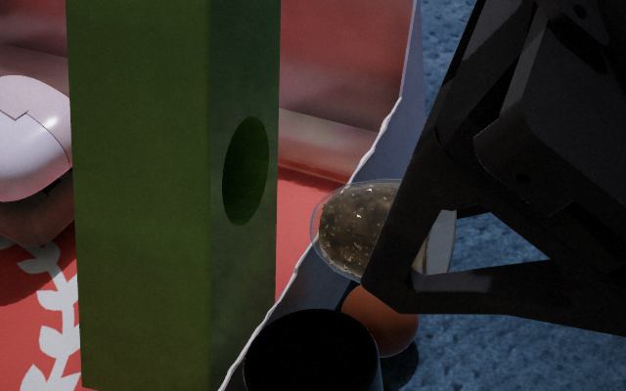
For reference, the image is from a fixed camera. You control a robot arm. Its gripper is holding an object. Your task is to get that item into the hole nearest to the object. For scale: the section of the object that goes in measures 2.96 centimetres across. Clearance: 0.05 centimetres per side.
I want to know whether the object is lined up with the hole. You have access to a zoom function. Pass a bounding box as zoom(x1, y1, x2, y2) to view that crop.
zoom(150, 1, 540, 391)
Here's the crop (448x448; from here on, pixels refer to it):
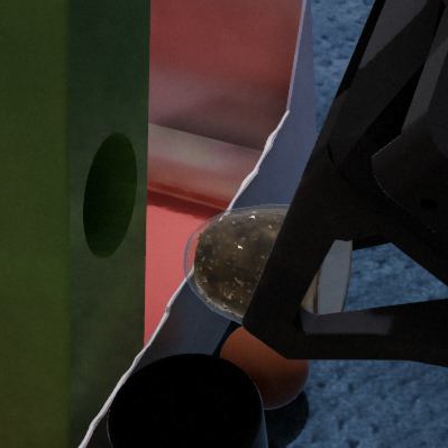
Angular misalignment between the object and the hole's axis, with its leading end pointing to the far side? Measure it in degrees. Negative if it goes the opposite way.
1
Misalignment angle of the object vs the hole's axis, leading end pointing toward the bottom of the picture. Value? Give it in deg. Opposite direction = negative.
1
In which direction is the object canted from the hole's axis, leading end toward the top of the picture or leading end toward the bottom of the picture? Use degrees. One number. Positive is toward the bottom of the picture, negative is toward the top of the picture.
1
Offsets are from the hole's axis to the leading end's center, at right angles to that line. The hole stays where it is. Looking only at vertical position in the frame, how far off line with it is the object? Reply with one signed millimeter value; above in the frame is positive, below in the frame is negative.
-11 mm
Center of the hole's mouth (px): (111, 195)
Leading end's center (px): (192, 256)
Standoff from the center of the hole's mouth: 23 mm
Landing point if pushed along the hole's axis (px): (104, 241)
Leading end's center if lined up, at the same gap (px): (199, 208)
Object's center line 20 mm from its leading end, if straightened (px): (273, 269)
